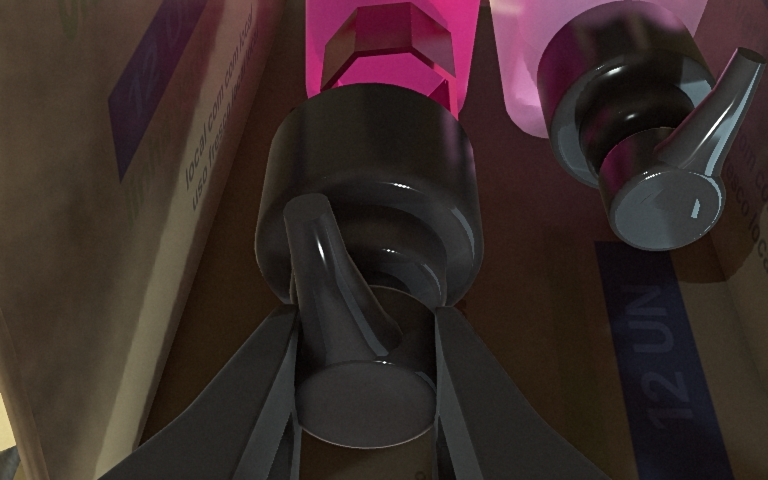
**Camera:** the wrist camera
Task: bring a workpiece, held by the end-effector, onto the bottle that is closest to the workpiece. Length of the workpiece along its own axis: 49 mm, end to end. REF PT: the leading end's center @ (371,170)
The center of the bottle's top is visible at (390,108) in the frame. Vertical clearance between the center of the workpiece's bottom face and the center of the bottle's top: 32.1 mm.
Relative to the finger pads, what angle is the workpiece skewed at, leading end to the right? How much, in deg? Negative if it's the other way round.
0

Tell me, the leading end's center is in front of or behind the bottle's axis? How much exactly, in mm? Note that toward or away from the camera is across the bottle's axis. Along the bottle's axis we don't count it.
in front, 8 mm

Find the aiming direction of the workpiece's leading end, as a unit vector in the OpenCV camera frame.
[0.00, -0.68, 0.73]

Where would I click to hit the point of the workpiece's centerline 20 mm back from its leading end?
(369,251)

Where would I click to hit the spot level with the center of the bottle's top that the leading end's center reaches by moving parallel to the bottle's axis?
(375,73)

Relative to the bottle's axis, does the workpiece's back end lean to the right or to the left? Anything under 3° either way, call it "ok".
ok

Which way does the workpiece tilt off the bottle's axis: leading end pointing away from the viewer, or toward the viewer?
toward

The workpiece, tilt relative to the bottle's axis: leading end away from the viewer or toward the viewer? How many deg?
toward, 2°

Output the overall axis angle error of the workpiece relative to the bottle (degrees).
2°
